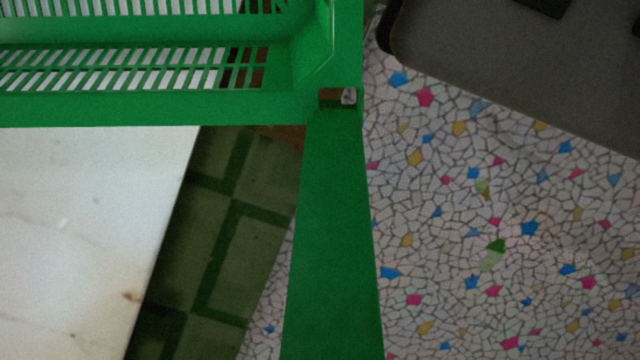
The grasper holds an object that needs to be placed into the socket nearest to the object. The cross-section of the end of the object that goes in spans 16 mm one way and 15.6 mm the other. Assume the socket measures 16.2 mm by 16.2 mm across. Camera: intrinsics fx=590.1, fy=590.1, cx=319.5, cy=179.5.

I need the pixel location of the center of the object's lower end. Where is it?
(335, 128)

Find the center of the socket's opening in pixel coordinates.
(339, 107)

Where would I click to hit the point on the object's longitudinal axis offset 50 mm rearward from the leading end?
(334, 192)

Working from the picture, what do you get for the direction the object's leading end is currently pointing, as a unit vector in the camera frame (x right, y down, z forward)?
[0.02, -0.46, 0.89]

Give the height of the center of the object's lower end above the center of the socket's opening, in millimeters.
11 mm

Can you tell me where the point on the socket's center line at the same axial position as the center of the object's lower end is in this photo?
(339, 117)

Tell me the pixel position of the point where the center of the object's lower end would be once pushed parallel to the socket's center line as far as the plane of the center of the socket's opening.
(334, 118)

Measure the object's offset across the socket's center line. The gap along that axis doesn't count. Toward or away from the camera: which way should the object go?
Toward the camera

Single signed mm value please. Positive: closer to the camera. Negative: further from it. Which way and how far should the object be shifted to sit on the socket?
4

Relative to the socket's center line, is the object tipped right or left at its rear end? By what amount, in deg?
left, 1.1°

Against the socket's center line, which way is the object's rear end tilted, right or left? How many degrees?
left, 1.1°

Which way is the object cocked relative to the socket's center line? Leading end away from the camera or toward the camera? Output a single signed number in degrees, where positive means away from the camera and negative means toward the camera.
-0.4
